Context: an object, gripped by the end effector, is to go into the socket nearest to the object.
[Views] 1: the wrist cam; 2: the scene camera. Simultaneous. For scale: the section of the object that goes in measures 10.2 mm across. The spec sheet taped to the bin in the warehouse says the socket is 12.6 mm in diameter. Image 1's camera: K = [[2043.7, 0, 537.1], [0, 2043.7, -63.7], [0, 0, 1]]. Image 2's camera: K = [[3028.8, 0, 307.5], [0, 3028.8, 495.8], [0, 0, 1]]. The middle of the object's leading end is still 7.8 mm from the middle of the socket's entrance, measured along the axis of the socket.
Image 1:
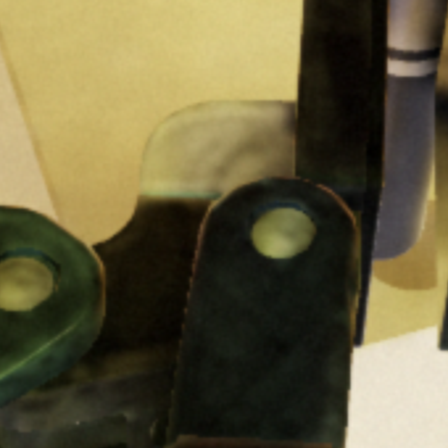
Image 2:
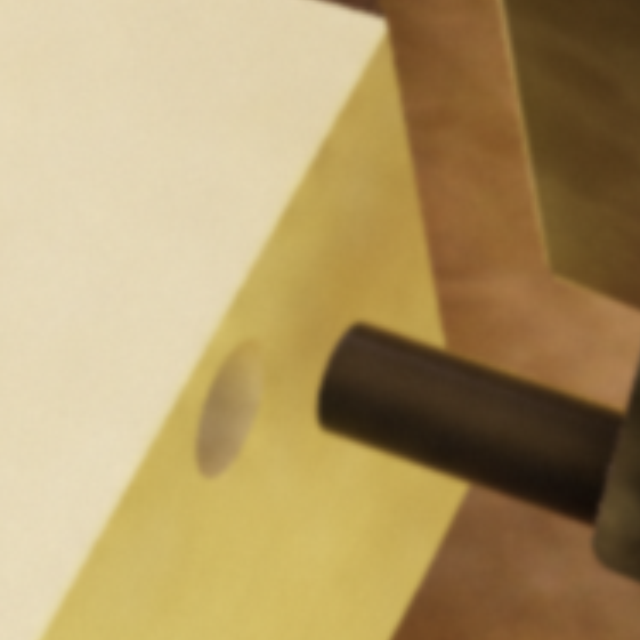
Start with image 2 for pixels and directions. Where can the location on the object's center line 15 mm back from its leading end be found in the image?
(499, 431)
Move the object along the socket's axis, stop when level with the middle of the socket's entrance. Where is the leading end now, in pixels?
(257, 347)
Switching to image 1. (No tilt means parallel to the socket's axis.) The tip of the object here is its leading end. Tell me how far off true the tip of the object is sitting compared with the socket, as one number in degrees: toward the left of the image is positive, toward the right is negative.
-2°
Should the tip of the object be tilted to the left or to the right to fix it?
The tip should be tilted to the left.
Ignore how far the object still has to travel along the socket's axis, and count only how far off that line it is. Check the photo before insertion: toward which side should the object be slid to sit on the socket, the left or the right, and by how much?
The right, 4 mm
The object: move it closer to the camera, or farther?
Farther
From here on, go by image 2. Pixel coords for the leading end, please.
(338, 374)
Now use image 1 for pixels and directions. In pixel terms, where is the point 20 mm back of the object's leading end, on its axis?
(394, 103)
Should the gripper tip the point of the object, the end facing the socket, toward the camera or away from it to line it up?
Away from it
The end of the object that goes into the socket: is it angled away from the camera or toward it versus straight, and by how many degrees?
Toward the camera, 2°
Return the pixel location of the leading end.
(375, 224)
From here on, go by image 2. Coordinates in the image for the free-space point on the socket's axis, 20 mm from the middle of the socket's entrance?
(441, 481)
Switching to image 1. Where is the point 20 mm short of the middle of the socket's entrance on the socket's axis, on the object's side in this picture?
(436, 132)
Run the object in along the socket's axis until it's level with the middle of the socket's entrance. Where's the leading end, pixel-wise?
(366, 265)
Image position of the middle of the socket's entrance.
(411, 241)
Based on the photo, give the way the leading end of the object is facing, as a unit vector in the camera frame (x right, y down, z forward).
[-0.15, 0.70, 0.70]
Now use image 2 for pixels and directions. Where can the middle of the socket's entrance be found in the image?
(230, 409)
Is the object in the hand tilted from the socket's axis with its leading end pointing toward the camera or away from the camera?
Toward
